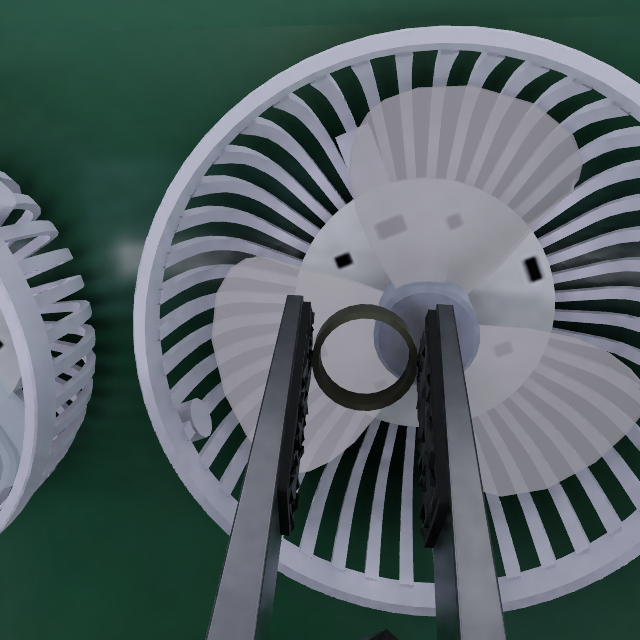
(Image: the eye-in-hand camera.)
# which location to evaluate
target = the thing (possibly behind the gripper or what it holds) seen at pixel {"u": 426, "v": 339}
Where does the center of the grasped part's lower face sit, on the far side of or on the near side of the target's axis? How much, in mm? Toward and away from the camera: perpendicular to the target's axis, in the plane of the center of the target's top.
2.8 mm to the far side

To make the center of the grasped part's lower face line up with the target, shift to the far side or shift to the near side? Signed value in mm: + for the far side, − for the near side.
-2.8

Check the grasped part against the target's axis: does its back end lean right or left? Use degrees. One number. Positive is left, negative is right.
-4

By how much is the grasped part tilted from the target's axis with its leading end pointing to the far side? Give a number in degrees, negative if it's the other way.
-1

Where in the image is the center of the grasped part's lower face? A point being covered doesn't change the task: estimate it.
(364, 352)

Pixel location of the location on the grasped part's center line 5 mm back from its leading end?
(364, 359)

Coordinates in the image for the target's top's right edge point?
(478, 341)

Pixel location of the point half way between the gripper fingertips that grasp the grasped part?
(366, 333)

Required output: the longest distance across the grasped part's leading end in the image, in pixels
102

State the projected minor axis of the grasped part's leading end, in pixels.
95

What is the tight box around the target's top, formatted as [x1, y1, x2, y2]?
[376, 289, 478, 386]

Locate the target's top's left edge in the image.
(375, 336)

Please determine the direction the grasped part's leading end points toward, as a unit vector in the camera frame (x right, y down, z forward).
[0.07, -0.30, 0.95]

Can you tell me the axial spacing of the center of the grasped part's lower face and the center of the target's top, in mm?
6.7

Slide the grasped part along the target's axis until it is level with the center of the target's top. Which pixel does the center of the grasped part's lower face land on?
(366, 345)
